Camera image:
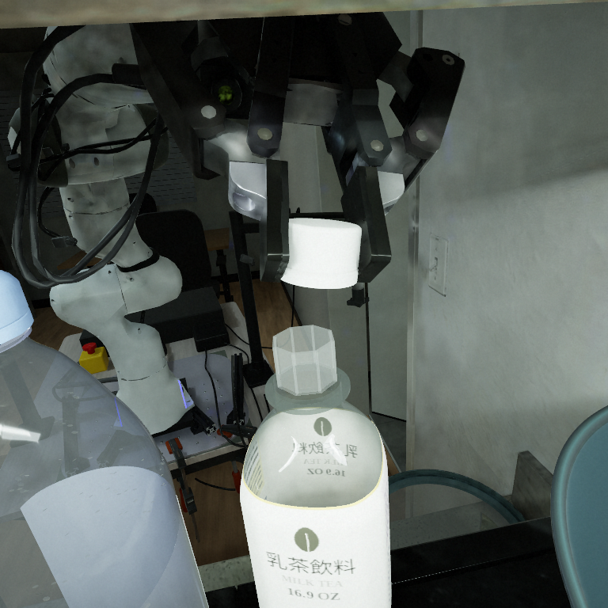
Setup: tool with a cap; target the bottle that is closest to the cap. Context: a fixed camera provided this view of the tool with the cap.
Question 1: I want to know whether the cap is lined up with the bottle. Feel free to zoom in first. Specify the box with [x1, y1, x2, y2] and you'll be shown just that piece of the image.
[220, 210, 410, 400]
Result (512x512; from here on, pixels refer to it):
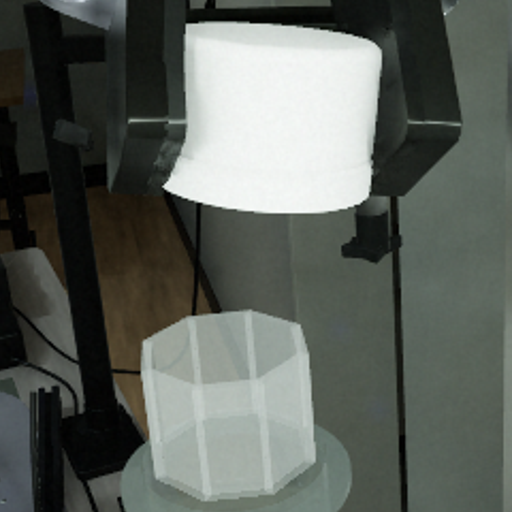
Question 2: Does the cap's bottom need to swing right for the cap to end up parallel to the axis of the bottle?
yes
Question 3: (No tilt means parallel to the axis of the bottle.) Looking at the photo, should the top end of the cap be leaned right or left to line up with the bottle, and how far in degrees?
Left, 9°
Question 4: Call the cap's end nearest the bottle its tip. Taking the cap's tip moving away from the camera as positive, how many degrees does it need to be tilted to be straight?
4°
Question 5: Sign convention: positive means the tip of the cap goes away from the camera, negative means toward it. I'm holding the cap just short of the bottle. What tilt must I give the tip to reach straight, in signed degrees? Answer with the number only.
4
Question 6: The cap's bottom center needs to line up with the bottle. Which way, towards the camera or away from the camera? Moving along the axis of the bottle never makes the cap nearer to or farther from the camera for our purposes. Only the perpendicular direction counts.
towards
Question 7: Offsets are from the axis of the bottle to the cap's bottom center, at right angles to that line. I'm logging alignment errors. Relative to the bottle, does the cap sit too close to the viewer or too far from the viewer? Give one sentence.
It sits too far from the viewer.
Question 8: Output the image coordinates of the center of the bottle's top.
[222, 346]
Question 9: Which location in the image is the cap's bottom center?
[261, 183]
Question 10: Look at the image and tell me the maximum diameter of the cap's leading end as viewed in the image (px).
215
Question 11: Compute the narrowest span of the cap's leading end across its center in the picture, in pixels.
53
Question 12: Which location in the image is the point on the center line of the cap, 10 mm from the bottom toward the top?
[267, 110]
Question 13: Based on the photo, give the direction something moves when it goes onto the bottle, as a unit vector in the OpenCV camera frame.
[0.08, 0.92, 0.38]
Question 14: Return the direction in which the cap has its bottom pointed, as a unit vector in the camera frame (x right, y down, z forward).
[-0.07, 0.95, 0.31]
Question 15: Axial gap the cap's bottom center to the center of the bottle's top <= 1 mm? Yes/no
no
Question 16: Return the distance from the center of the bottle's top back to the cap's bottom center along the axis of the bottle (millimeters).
20
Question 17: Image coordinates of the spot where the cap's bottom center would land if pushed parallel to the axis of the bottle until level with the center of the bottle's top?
[271, 316]
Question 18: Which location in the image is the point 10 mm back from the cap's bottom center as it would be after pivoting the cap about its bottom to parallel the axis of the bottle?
[255, 111]
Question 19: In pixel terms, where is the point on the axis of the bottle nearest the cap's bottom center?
[209, 207]
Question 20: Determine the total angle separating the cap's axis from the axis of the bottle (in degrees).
10
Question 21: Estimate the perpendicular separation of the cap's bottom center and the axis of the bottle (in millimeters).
11
